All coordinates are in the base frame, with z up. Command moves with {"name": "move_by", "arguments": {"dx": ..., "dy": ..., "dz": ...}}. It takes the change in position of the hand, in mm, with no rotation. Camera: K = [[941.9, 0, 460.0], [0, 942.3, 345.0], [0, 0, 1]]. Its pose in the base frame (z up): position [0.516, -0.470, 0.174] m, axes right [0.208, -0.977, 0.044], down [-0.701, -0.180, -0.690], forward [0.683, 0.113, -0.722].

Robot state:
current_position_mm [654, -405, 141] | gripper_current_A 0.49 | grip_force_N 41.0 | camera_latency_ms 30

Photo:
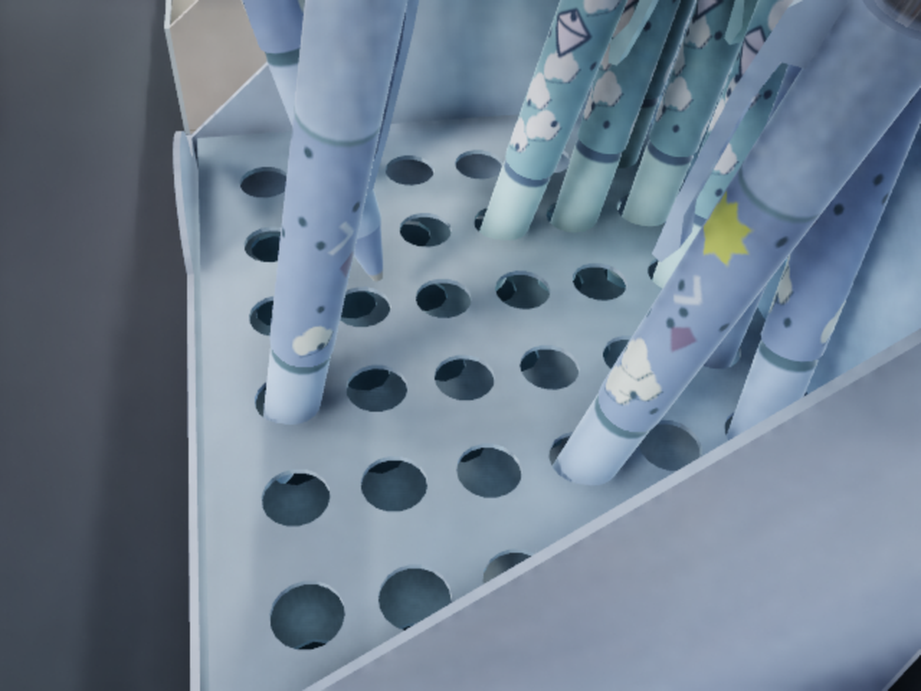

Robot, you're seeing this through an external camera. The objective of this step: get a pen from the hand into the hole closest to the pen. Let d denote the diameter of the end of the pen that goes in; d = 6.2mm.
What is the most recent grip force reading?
41.0 N
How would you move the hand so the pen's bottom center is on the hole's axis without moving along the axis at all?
{"name": "move_by", "arguments": {"dx": -3, "dy": 3, "dz": 0}}
